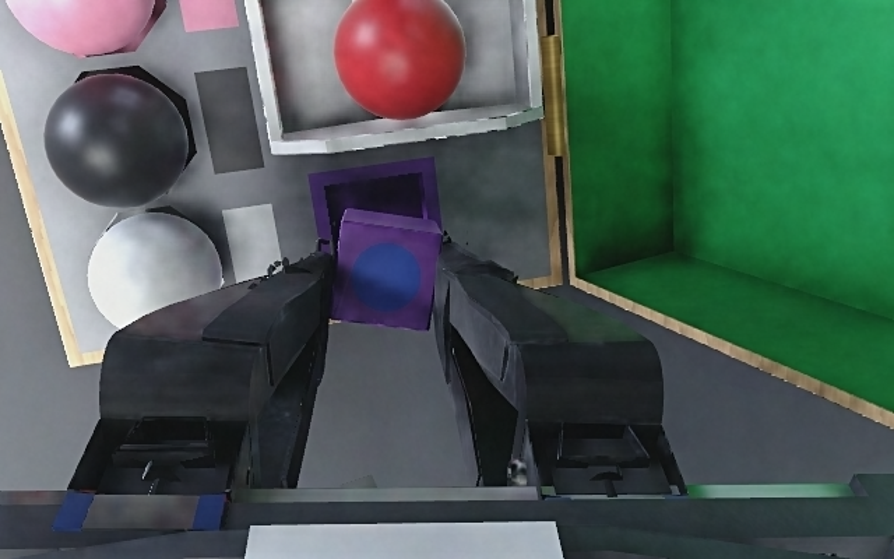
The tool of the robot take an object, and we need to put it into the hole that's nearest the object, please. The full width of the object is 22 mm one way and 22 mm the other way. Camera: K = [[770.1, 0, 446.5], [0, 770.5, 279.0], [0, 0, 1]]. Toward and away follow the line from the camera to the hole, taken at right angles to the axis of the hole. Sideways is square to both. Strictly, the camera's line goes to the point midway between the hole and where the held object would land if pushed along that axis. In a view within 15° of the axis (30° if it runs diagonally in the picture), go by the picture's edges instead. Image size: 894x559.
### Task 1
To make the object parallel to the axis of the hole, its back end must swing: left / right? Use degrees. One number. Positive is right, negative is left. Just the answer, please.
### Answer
+4
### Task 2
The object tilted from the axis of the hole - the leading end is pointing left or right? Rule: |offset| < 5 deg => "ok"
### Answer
ok
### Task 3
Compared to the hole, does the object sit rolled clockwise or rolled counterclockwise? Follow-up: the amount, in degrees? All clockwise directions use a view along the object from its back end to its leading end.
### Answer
15 deg clockwise
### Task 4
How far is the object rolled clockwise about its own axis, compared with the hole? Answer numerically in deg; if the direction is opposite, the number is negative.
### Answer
+15
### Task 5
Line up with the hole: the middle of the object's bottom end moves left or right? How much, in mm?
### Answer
2.2 mm right
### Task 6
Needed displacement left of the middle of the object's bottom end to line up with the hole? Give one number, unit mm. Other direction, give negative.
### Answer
-2.2
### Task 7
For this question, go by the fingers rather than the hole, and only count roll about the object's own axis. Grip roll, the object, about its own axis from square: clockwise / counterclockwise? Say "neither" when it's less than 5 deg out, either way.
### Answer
clockwise
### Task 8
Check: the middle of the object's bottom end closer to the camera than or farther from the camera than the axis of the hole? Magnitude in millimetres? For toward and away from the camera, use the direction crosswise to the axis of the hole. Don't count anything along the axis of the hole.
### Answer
4.2 mm farther
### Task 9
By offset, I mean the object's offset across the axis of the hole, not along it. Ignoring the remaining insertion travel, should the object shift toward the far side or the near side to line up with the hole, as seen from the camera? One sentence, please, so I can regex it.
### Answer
It should shift toward the near side.
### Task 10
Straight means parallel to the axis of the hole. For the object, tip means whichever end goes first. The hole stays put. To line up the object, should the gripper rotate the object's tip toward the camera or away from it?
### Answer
Rotate the tip 7° toward the camera.
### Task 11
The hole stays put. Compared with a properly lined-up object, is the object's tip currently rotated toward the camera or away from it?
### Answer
The tip is rotated 7° away from the camera.
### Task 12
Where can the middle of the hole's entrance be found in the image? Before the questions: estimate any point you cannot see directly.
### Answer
x=379, y=227
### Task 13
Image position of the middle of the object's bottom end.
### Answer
x=385, y=258
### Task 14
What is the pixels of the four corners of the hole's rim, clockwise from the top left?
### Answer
x=323, y=185, x=423, y=173, x=432, y=266, x=337, y=280
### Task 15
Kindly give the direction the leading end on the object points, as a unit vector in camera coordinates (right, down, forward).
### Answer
[-0.09, -0.21, 0.97]
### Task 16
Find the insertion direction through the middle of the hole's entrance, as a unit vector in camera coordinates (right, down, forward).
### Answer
[-0.19, -0.29, 0.94]
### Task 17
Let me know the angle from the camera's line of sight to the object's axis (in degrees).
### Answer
11
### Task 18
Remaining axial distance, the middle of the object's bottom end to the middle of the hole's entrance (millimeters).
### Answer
Hard to tell from nearly end-on: about 9 to 30 mm. A side view would settle it.
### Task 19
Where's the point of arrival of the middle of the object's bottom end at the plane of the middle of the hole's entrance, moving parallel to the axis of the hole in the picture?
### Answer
x=379, y=244
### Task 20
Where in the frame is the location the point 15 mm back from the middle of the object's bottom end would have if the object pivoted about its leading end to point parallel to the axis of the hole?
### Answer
x=393, y=276
